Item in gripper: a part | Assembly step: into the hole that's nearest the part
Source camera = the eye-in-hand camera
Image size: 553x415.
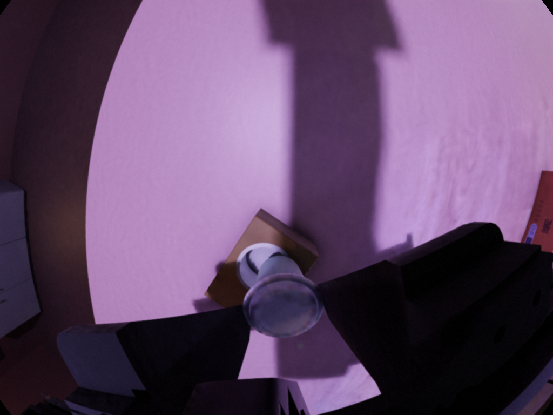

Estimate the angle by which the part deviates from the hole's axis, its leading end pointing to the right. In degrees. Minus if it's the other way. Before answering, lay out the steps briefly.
Leading end at (279, 272)
30 mm back along its center line: (282, 301)
If it were straight, that would be at (276, 298)
The difference has a component of 7.1 px to the right
At about 2.03 px/mm, that's 7.1 / 2.03 = 3.5 mm
Its back end leans asin(3.5 / 30) = 7° that way, so its leading end points to the left
Answer: -7

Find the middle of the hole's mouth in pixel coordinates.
(264, 270)

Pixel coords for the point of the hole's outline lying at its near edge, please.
(268, 247)

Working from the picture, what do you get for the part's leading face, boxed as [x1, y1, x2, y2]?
[258, 254, 298, 289]

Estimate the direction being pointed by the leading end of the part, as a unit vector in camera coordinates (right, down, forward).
[-0.05, -0.22, 0.98]

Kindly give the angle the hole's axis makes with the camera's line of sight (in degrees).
25 degrees

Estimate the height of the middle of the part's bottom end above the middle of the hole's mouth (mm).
1.5 mm

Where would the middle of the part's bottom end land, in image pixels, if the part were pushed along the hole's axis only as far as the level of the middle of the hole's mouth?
(279, 271)
